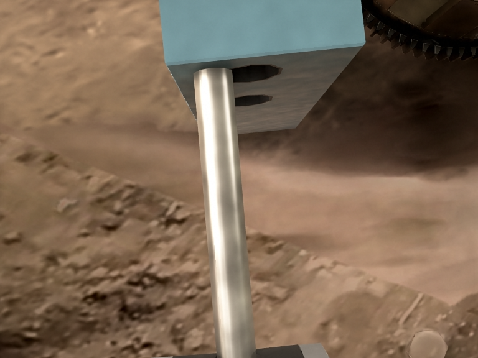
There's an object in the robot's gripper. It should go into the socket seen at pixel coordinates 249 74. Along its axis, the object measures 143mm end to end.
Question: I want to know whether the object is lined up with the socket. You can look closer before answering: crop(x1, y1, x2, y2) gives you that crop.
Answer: crop(100, 20, 330, 250)
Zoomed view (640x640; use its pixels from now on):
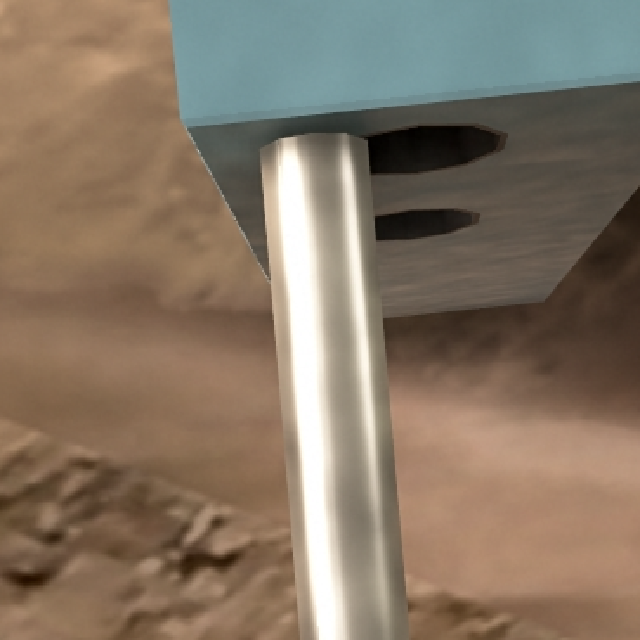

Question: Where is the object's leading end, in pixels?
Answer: (314, 149)

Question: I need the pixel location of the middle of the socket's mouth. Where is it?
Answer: (417, 151)

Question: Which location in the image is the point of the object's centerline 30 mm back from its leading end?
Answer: (345, 520)

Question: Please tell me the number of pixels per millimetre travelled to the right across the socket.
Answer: 11.7

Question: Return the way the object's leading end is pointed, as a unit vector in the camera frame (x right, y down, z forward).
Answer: [-0.08, -1.00, 0.04]

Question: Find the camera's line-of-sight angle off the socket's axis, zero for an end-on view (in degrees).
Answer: 75°

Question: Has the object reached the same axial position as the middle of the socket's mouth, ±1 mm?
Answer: yes

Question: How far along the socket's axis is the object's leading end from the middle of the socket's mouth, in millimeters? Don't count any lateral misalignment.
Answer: 0.6 mm

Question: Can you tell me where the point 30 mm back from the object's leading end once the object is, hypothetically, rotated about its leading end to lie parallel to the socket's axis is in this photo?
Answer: (352, 520)

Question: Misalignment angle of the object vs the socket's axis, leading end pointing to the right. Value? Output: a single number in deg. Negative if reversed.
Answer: +1

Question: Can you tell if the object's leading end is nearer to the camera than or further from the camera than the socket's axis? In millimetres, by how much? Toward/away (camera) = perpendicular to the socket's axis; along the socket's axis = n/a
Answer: nearer, 6.0 mm

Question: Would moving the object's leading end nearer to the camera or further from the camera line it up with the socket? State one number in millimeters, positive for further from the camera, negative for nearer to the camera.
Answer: +6.0
